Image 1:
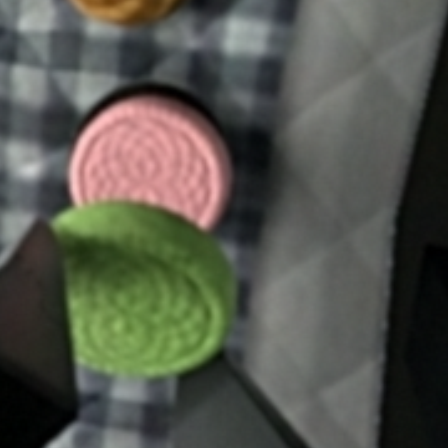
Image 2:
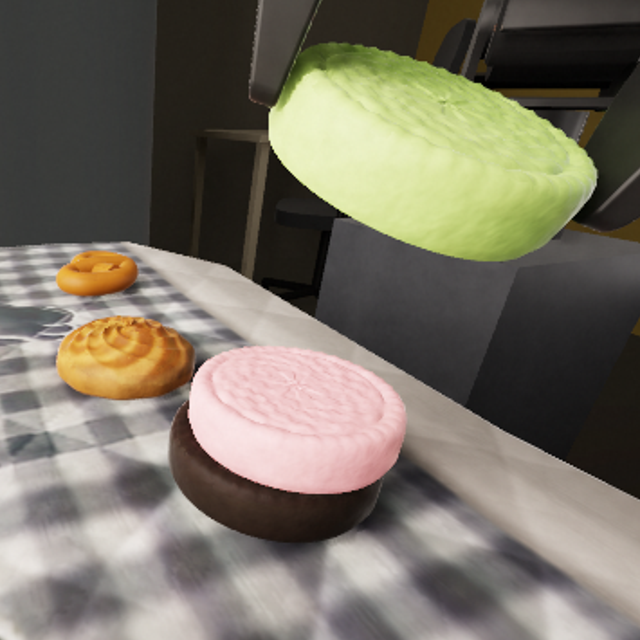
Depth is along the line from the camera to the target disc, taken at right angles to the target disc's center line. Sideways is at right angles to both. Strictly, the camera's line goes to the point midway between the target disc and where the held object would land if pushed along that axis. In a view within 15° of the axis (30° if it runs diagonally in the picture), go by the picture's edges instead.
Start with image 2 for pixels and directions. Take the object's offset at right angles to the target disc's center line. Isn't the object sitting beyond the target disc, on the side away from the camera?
No

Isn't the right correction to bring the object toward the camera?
No

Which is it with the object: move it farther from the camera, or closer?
Move it farther from the camera, 1.9 mm.

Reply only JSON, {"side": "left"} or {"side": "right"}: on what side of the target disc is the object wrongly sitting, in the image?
{"side": "right"}

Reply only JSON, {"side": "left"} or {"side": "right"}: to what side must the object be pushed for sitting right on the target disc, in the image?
{"side": "left"}

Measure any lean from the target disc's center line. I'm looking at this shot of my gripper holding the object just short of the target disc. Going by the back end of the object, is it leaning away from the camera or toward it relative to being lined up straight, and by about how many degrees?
Toward the camera, 16°

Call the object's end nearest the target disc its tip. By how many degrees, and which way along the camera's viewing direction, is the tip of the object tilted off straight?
16° away from the camera

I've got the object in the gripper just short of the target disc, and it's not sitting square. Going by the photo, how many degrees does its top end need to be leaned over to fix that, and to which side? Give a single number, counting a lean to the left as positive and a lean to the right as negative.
19°

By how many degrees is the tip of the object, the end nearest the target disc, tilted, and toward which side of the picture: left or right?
19° to the left

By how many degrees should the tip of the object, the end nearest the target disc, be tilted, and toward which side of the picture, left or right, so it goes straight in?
19° to the right
